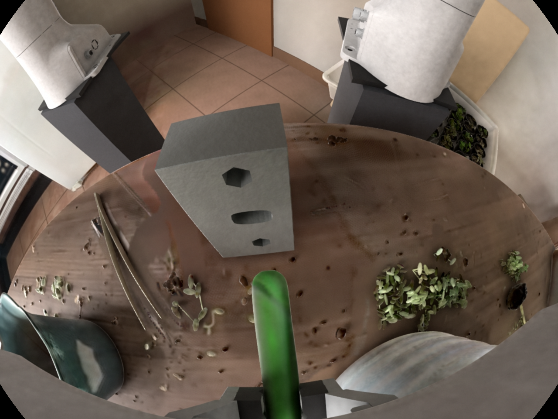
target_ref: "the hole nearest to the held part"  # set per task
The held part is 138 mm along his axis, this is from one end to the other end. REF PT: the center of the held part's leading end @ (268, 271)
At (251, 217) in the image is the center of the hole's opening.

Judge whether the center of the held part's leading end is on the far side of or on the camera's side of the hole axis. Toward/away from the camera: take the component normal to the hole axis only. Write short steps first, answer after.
Leading end at (268, 271), hole at (251, 217)
Gap along the axis ≈ 30.9 mm
Pushed straight in, it lands at (263, 211)
Its miss has a component of 5.3 px towards the camera
Scale that way ≈ 1.03 px/mm
Offset = 5.3 / 1.03 = 5.1 mm
Final answer: Camera's side
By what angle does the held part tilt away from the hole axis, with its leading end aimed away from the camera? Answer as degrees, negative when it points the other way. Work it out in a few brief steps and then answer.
Leading end at (268, 271)
50 mm back along its center line: (279, 387)
If it were straight, that would be at (278, 386)
The difference has a component of 0.2 px towards the camera
At about 0.5 px/mm, that's 0.2 / 0.5 = 0.4 mm
Its rear end leans asin(0.4 / 50) = 0° that way
Final answer: 0
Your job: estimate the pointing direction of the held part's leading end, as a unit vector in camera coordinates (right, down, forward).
[-0.10, -0.84, 0.54]
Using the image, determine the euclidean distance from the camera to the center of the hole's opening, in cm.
11.8 cm
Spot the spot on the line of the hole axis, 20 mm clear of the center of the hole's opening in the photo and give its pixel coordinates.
(253, 253)
